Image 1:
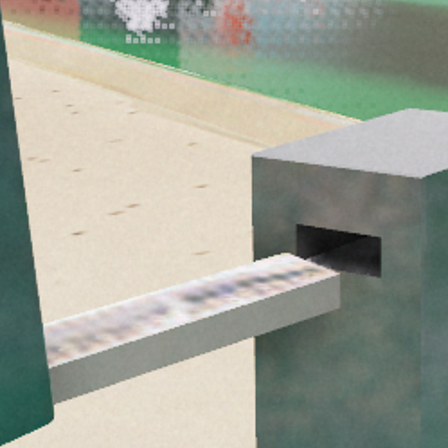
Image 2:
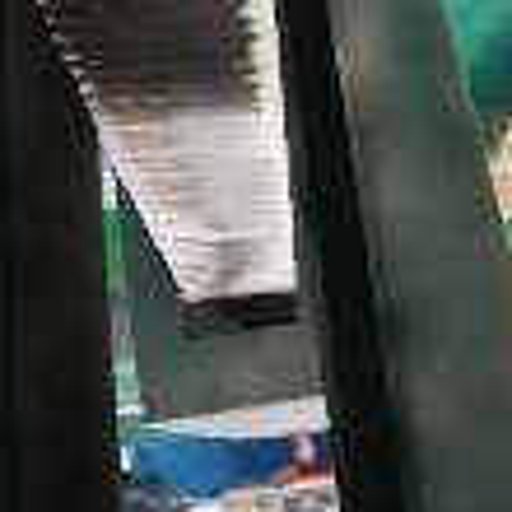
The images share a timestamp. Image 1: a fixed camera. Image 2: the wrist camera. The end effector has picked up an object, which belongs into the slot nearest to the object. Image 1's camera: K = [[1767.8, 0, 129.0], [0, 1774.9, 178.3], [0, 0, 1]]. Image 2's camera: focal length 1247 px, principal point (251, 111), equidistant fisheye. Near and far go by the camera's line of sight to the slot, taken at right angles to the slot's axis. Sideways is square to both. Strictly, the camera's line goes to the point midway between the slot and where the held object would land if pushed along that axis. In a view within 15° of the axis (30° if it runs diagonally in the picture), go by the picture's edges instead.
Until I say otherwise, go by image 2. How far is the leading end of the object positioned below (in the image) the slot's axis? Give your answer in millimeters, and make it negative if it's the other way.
-3.6
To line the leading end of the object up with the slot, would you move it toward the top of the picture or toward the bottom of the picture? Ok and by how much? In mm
Down, 3.6 mm
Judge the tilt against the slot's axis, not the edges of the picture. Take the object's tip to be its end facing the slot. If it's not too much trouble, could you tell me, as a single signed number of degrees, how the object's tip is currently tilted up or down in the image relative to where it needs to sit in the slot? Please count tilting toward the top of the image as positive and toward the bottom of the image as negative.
-10°
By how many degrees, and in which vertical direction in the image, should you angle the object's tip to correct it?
10° up
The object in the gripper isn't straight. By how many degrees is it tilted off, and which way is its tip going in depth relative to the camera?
8°, tip away from the camera
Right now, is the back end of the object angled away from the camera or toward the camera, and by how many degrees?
Toward the camera, 8 degrees
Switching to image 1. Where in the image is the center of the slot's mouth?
(337, 250)
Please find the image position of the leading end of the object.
(317, 278)
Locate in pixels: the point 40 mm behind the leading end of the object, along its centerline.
(68, 355)
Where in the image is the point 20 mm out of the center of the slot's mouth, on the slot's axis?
(246, 284)
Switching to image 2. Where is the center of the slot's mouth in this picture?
(237, 309)
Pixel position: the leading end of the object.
(239, 273)
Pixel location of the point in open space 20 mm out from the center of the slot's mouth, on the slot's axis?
(180, 281)
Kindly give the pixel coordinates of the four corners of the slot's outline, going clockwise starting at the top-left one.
(177, 295), (291, 274), (298, 322), (183, 342)
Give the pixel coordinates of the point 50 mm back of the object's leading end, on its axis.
(196, 104)
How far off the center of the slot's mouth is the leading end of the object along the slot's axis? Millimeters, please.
2.7 mm
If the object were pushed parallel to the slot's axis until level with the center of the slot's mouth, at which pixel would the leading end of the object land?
(245, 277)
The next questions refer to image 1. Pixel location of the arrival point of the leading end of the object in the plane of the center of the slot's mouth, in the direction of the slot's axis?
(328, 273)
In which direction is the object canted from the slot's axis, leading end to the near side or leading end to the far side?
Near side
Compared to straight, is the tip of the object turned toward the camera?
Yes
